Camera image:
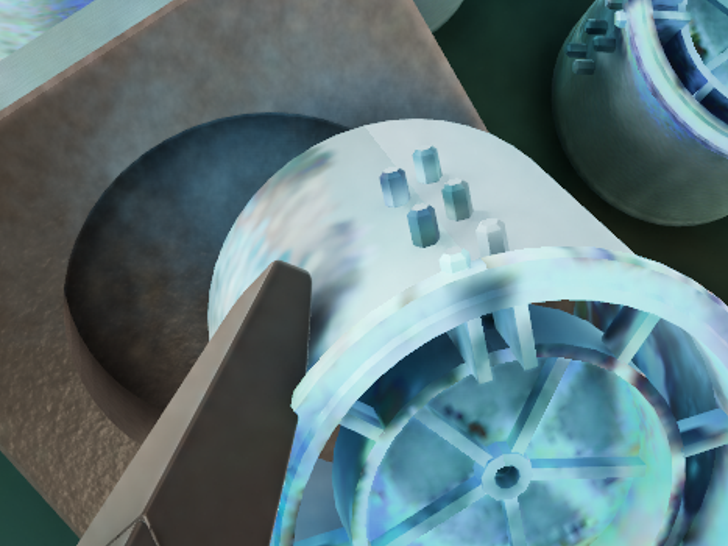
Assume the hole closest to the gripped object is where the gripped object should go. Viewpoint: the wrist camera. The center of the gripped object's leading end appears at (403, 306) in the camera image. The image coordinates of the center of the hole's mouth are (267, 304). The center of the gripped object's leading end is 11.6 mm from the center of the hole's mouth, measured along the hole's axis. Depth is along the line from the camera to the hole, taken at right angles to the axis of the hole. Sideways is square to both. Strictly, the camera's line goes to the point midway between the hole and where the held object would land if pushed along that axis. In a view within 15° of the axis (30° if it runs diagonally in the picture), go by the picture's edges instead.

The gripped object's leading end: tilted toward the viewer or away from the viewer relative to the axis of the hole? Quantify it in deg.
0°
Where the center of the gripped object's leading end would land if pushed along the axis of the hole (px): (383, 275)
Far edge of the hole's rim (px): (346, 453)
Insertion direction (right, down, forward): [-0.27, -0.38, 0.88]
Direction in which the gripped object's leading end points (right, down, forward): [-0.28, -0.39, 0.88]
